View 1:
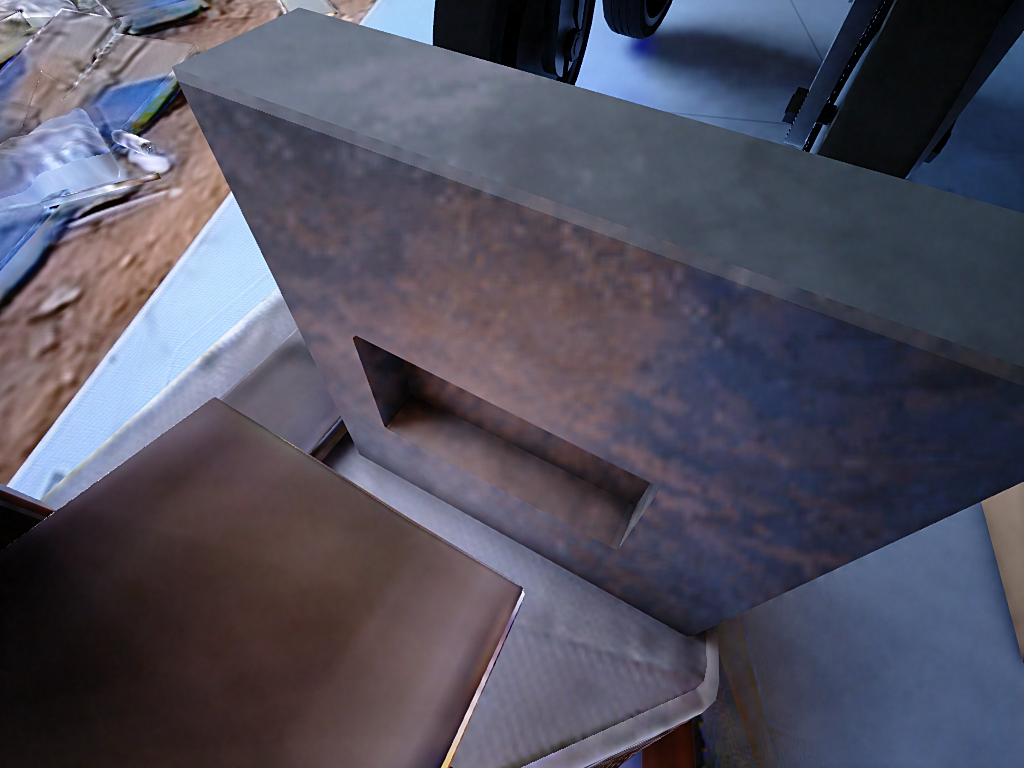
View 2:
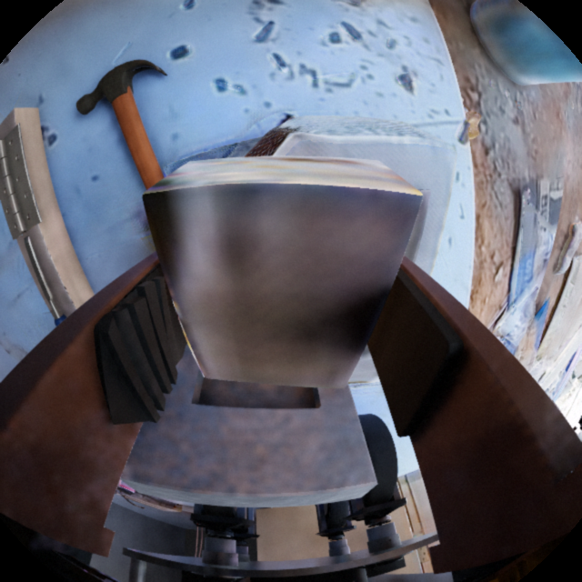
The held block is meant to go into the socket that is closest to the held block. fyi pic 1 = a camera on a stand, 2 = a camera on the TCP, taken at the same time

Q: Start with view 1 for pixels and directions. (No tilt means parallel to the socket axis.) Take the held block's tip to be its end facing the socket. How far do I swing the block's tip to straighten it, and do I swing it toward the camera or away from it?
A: 11°, toward the camera
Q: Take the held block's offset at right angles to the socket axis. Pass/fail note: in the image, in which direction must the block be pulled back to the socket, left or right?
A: Right
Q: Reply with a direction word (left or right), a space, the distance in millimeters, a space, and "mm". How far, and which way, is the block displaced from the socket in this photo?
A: left 10 mm
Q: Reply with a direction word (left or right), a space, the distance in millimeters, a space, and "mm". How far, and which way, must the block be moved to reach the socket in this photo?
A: right 10 mm
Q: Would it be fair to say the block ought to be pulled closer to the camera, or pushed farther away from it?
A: pushed
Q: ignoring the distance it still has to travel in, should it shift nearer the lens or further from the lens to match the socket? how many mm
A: further from the lens, 5 mm
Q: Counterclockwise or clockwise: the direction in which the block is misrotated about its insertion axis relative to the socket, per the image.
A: clockwise
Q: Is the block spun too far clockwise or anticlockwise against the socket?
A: clockwise
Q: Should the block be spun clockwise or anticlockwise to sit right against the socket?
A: anticlockwise
